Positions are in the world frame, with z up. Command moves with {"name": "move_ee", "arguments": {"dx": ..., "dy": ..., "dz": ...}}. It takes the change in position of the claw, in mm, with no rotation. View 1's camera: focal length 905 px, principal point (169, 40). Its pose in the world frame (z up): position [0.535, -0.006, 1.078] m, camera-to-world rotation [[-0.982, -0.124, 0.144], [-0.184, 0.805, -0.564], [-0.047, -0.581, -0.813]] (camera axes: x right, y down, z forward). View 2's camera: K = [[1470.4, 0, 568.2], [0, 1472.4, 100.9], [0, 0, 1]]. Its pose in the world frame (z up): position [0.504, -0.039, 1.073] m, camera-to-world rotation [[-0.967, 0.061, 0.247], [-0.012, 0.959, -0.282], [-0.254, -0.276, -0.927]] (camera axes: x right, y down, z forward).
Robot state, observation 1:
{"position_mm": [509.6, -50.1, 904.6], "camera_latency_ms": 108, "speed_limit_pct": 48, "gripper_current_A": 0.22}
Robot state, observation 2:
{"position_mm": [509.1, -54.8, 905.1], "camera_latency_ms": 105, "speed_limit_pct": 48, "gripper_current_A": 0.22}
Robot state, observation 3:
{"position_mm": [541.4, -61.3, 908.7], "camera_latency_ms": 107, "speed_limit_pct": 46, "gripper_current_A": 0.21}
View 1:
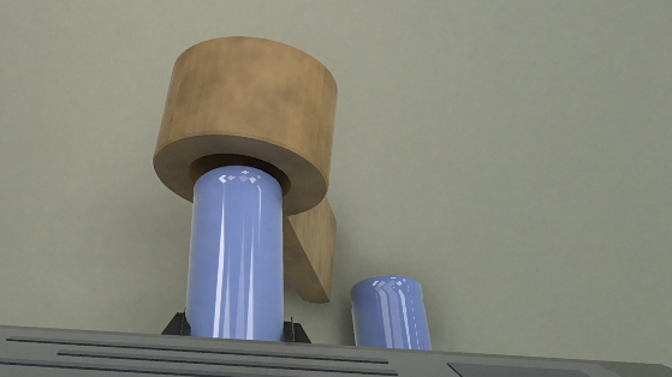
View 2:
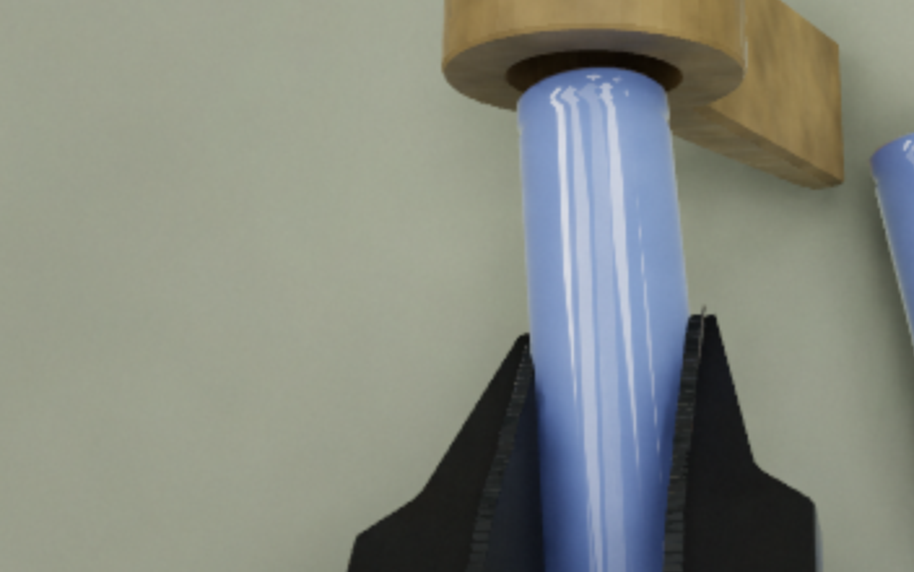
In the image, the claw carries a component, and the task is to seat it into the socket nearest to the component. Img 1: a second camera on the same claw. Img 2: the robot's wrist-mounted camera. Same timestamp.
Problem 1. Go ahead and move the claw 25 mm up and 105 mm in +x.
{"name": "move_ee", "arguments": {"dx": 105.0, "dy": 0.0, "dz": 25.0}}
